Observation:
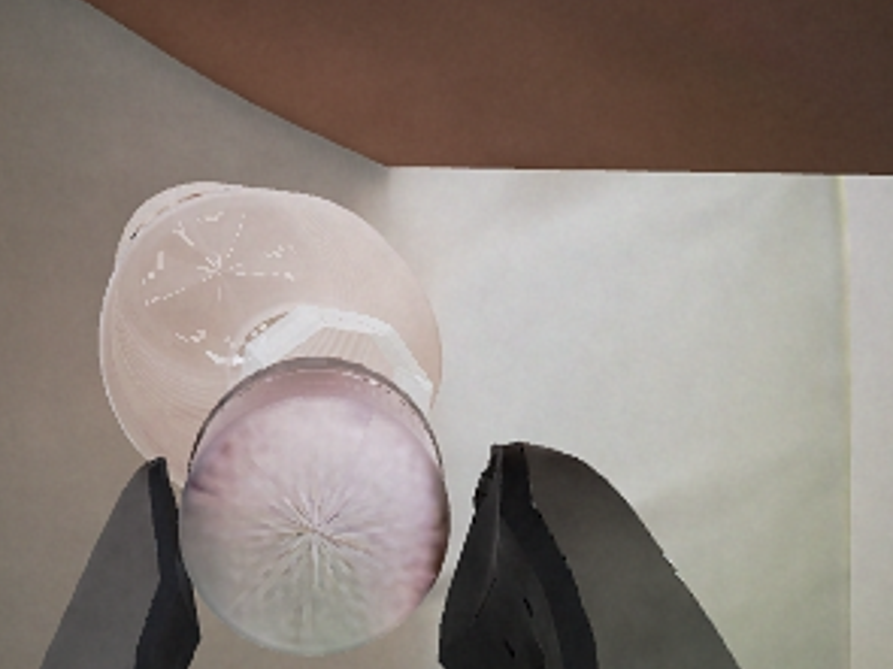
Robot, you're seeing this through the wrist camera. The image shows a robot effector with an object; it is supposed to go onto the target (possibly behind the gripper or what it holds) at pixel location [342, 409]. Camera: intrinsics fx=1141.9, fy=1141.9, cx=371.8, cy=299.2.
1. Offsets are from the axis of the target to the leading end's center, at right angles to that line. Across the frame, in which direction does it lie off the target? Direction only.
left
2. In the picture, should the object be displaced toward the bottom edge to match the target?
No
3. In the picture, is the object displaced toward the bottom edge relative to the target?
Yes
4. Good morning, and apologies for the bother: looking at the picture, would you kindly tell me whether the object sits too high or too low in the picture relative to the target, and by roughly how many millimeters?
Too low, by 7 mm
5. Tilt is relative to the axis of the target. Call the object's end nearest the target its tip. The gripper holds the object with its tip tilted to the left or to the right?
The tip is tilted to the right.
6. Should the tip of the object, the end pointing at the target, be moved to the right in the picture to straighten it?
No
